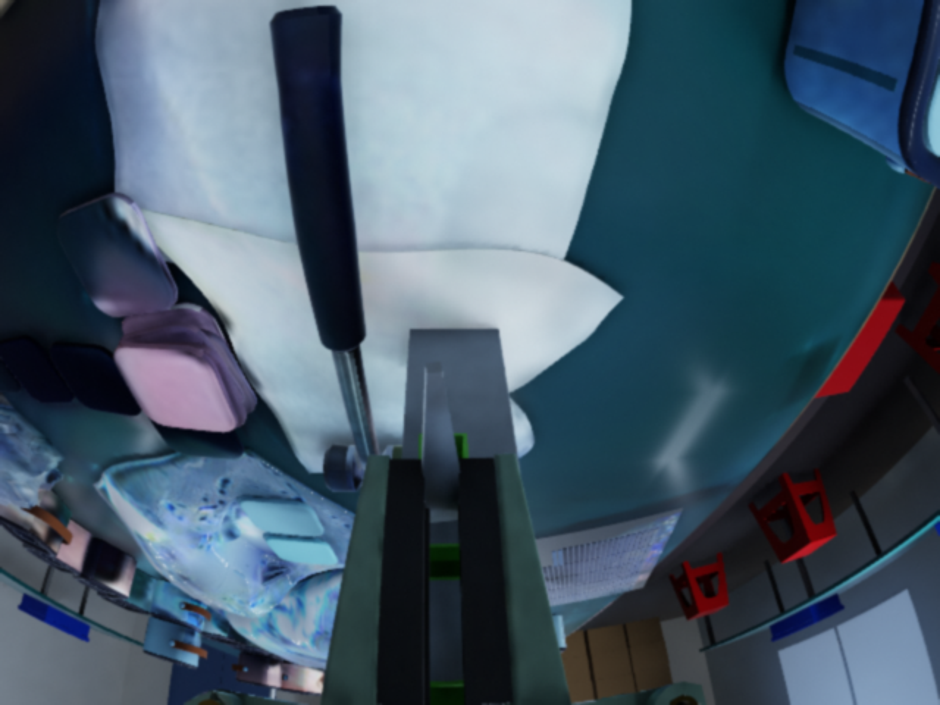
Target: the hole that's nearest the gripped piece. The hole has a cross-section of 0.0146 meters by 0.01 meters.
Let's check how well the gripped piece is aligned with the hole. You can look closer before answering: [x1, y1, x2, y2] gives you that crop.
[360, 430, 530, 600]
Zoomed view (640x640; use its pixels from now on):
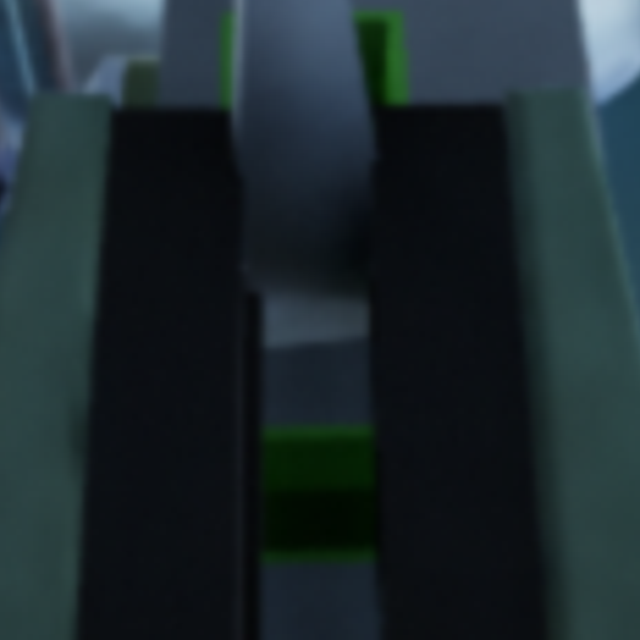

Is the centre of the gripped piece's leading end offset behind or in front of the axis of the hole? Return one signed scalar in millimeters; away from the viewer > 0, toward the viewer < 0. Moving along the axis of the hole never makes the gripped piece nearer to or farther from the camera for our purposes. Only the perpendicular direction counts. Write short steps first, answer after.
Leading end at (318, 317), hole at (324, 493)
Gap along the axis ≈ 24.5 mm
Pushed straight in, it lands at (321, 440)
Its miss has a component of 53.6 px away from the viewer
Scale that way ≈ 11.08 px/mm
Offset = 53.6 / 11.08 = 4.8 mm
Answer: 4.8

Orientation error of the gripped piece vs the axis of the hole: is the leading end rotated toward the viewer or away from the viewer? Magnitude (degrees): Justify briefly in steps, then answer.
Leading end at (318, 317)
30 mm back along its center line: (303, 131)
If it were straight, that would be at (313, 85)
The difference has a component of 44.0 px toward the viewer
At about 15.24 px/mm, that's 44.0 / 15.24 = 2.9 mm
Its rear end leans asin(2.9 / 30) = 6° that way, so its leading end points away from the viewer
Answer: away, 6°
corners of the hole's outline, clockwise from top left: (234, 439), (411, 435), (417, 547), (234, 551)
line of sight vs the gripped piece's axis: 20°
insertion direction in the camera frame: [-0.04, 0.73, 0.69]
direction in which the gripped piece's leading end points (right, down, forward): [-0.02, 0.66, 0.75]
